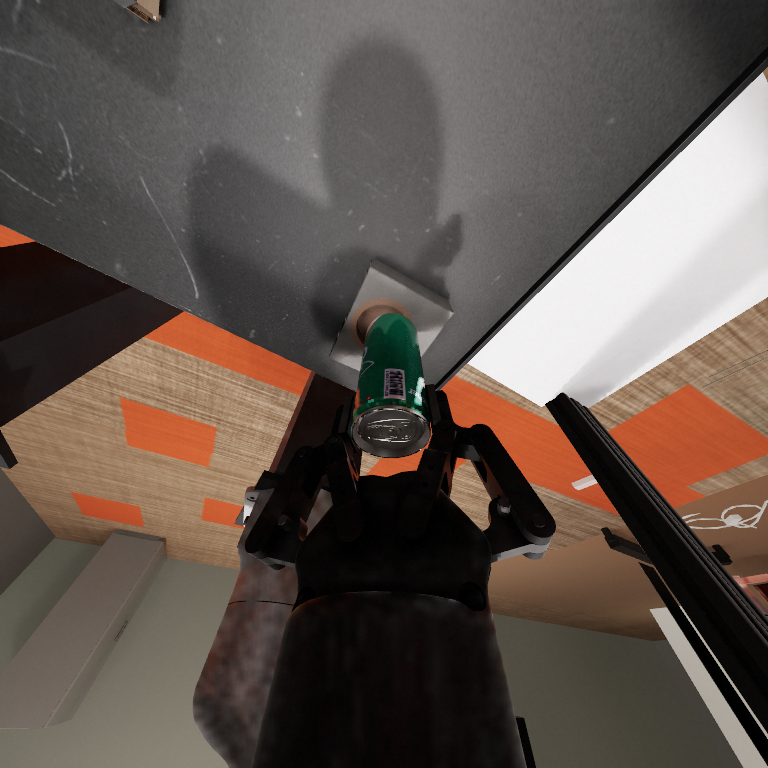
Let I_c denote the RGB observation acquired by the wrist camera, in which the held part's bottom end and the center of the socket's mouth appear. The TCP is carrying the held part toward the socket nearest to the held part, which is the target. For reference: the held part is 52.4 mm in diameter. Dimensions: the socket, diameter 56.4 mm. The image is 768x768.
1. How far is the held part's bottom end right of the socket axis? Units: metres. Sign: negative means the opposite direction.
0.011

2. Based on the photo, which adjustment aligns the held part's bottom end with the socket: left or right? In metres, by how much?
Left, 0.011 m

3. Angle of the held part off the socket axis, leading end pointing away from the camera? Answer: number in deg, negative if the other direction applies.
-2

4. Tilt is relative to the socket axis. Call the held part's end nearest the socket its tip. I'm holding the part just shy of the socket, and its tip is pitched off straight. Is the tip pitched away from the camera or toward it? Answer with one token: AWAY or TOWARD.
TOWARD

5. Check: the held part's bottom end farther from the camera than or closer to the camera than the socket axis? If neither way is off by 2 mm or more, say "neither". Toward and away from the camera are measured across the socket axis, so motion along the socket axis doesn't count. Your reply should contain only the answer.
Closer

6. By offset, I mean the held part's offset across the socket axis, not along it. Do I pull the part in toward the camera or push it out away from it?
Push it out away from the camera, 4 mm.
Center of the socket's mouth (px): (381, 329)
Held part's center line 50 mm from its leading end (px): (391, 361)
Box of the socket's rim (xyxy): [356, 304, 407, 351]
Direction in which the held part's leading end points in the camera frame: [0.03, -0.65, 0.76]
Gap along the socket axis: 0.015 m
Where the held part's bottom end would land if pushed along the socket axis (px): (391, 327)
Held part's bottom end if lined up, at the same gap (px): (381, 336)
